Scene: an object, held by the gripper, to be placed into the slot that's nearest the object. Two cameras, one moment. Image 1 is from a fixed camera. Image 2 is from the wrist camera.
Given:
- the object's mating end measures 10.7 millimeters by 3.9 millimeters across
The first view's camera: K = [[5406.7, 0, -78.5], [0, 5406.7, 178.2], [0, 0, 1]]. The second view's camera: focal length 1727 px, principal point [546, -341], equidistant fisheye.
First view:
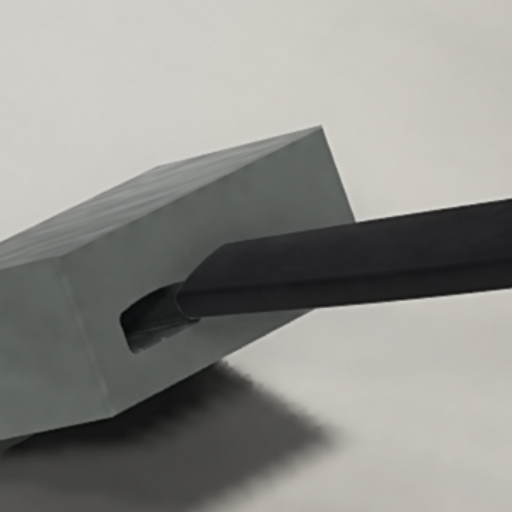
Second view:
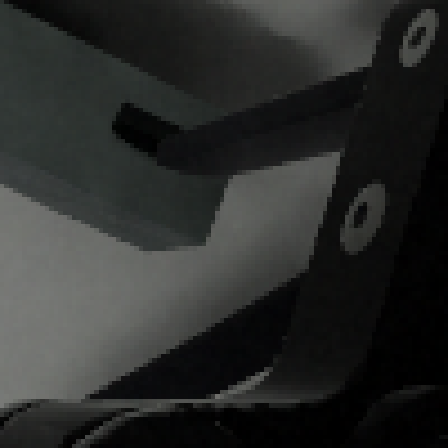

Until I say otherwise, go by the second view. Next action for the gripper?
Swing the object's tail end 5 deg towards the camera, pivoting on its leading end. Twist it 16 deg clockwise, as seen from its tail end. Move the object 4 mm up in the image. Then push it straight in.
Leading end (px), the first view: [198, 280]
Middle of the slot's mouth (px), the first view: [159, 314]
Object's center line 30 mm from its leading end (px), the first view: [408, 253]
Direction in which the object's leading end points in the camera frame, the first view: [-0.65, 0.10, 0.76]
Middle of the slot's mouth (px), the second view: [157, 137]
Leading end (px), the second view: [188, 161]
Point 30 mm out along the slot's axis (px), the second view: [237, 112]
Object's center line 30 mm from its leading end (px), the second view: [297, 131]
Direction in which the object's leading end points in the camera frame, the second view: [-0.57, 0.35, 0.75]
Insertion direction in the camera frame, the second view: [-0.50, 0.34, 0.80]
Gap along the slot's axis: 9 mm
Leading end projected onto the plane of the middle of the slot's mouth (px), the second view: [166, 166]
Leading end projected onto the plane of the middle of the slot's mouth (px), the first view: [134, 295]
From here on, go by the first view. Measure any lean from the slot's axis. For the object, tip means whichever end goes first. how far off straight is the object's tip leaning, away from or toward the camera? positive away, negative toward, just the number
+3°
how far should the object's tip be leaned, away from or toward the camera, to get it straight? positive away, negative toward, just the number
-3°
